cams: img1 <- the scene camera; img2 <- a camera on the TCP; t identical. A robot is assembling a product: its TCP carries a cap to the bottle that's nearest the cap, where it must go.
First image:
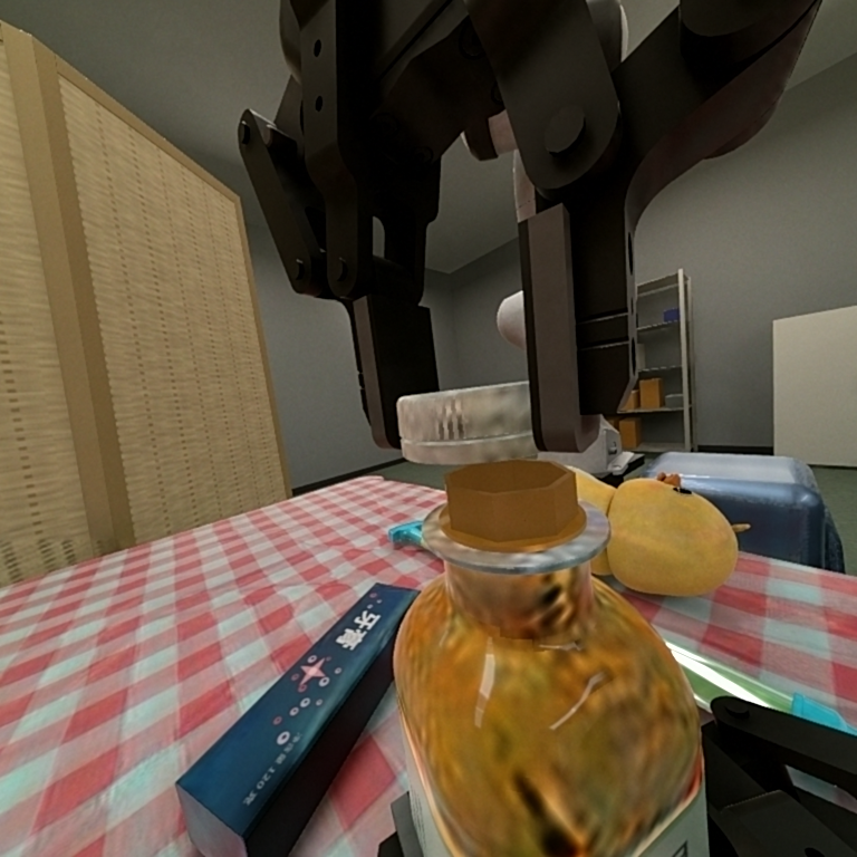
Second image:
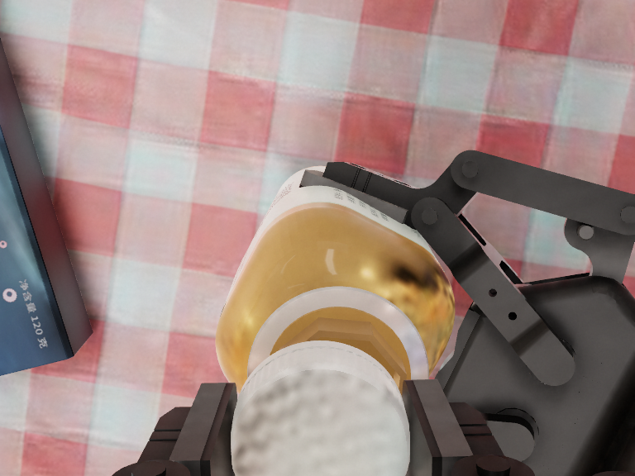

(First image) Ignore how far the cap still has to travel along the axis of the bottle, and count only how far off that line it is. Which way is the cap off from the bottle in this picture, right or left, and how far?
Left, 5 mm

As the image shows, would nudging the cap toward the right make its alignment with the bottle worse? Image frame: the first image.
No
